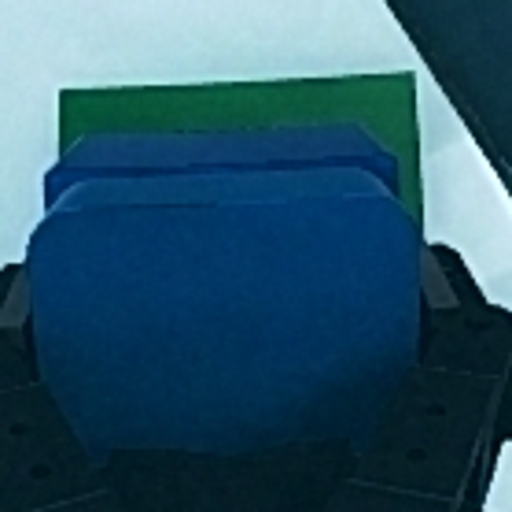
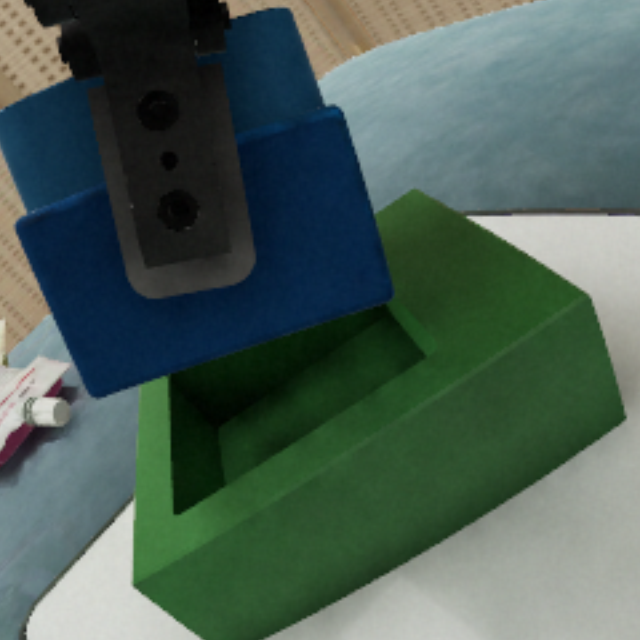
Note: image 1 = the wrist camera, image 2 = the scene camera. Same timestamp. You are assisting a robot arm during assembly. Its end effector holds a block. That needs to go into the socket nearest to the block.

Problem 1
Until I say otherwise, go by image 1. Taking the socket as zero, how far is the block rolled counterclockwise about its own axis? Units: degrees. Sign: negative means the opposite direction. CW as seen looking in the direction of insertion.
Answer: 0
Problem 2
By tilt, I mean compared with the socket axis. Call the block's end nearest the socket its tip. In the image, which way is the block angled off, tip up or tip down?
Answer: Tip up
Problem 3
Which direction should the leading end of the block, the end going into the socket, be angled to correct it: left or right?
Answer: right
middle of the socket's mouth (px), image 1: (235,264)
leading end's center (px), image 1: (227,267)
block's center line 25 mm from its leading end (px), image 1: (227,307)
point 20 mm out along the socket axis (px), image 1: (225,266)
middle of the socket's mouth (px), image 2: (275,363)
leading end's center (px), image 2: (233,308)
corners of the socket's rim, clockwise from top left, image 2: (168,374), (350,248), (441,347), (173,519)
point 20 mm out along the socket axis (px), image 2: (228,303)
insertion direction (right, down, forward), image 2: [0.59, 0.65, 0.47]
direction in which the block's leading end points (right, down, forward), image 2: [0.33, 0.84, 0.43]
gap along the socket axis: 18 mm
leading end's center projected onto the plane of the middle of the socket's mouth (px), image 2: (276,362)
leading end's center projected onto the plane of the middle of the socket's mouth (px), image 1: (236,265)
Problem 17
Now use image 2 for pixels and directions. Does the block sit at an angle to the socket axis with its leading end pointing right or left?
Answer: left
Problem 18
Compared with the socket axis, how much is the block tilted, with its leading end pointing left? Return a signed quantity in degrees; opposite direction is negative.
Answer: 18
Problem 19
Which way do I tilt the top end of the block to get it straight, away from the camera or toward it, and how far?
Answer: Toward the camera, 5 degrees
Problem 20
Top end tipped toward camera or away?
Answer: away
